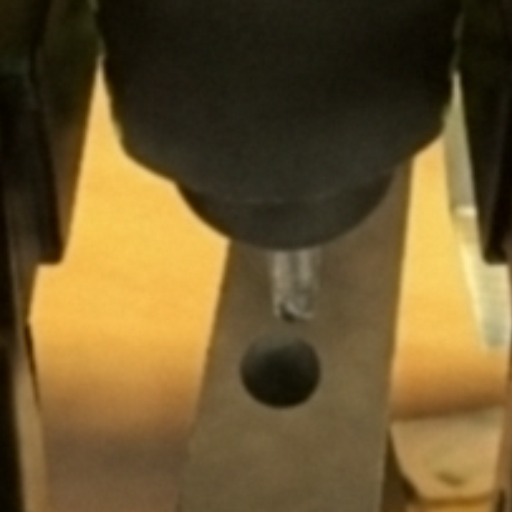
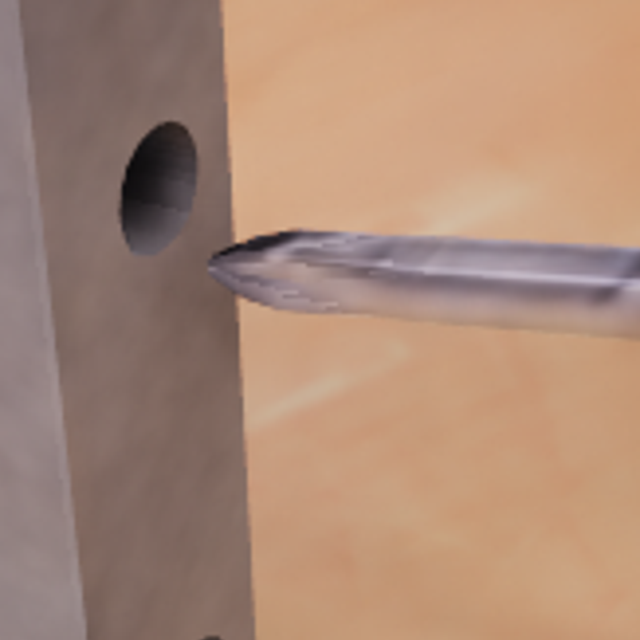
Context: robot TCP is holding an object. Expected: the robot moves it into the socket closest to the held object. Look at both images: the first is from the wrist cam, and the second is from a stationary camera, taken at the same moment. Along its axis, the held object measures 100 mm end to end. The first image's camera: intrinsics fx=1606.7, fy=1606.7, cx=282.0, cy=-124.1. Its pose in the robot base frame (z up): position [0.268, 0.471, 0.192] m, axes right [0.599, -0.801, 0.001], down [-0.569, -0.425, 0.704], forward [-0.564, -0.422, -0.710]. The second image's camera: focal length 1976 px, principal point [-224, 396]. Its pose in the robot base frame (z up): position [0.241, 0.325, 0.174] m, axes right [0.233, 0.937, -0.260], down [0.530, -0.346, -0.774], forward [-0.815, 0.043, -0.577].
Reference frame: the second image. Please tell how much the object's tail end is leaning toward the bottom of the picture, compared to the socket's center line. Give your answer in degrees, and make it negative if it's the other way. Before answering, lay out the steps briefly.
Leading end at [211, 264]
20 mm back along its center line: [482, 284]
If it were straight, that would be at [474, 328]
The difference has a component of 44.8 px toward the top of the picture
At about 15.54 px/mm, that's 44.8 / 15.54 = 2.9 mm
Its tail end leans asin(2.9 / 20) = 8° that way, so its leading end points toward the bottom of the picture
Answer: -8

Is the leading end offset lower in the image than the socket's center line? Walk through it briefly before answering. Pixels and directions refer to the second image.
Leading end at [211, 264], socket at [159, 190]
Gap along the axis ≈ 4.9 mm
Pushed straight in, it lands at [154, 250]
Its miss has a component of 59.5 px toward the bottom of the picture
Scale that way ≈ 13.85 px/mm
Offset = 59.5 / 13.85 = 4.3 mm
Answer: yes

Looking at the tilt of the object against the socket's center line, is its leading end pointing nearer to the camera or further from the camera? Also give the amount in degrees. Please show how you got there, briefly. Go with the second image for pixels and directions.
If it were straight, the object would be seen about 60° from end-on
It's seen about 59° from end-on
Its tail end leans 60 - 59 = 1° nearer to the camera, so its leading end points further from the camera
Answer: 1° further

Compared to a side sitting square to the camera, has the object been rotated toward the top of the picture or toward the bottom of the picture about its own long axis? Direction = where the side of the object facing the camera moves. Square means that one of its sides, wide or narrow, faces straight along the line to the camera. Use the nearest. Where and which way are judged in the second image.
down

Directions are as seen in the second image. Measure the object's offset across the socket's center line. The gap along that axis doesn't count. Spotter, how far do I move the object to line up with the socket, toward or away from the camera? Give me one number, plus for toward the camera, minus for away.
+1.4 mm

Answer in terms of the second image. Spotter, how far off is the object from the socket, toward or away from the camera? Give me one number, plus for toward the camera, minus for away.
-1.4 mm
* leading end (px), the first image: [297, 319]
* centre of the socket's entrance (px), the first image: [280, 369]
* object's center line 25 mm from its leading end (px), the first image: [292, 226]
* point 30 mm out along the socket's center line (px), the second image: [561, 278]
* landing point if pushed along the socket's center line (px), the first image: [294, 339]

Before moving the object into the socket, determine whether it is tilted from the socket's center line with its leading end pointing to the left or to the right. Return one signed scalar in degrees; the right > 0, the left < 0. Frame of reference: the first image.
+4

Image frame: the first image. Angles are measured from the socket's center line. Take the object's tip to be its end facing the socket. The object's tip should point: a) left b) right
a
